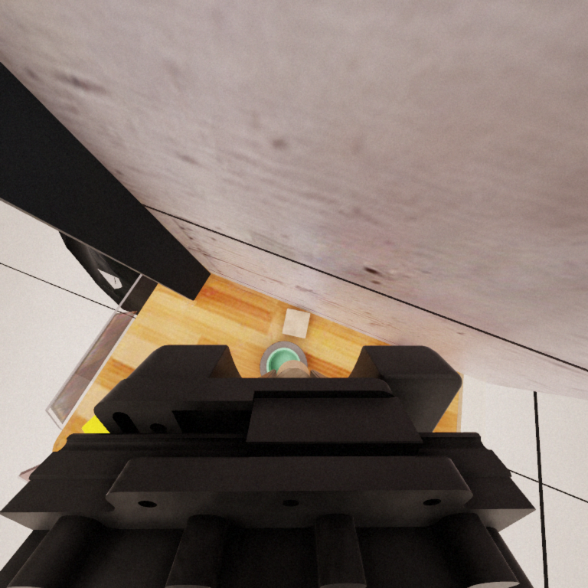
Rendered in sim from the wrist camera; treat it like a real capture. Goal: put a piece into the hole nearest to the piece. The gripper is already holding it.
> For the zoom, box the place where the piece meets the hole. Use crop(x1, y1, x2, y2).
crop(250, 320, 350, 420)
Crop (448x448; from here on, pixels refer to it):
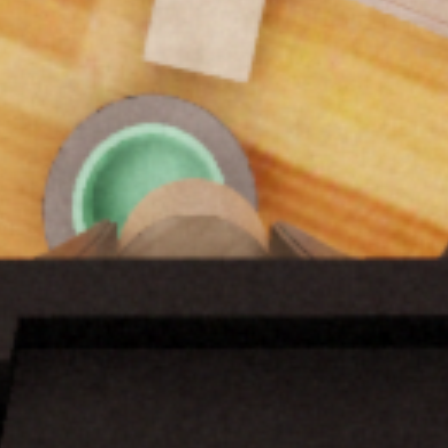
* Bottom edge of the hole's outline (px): (148, 278)
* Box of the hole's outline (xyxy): [82, 133, 217, 278]
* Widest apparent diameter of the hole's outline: 145 px
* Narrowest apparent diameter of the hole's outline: 135 px
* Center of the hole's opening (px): (149, 204)
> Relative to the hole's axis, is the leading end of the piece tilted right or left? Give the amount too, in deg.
Can't tell exactly from this view: probably between 22° left and 45° right. A closer look or another angle would help.
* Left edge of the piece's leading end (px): (117, 257)
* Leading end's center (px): (193, 257)
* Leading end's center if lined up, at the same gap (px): (140, 215)
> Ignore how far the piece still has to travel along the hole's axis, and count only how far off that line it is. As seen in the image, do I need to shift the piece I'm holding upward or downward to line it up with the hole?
upward
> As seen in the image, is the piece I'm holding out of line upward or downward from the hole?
downward
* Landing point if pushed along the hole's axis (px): (194, 239)
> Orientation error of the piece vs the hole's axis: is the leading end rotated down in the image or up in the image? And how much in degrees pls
Can't tell exactly from this view: somewhere between 33° up and 34° down. A closer look or another angle would help.
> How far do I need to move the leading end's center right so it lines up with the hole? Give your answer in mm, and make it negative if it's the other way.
-10.8
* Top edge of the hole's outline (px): (151, 133)
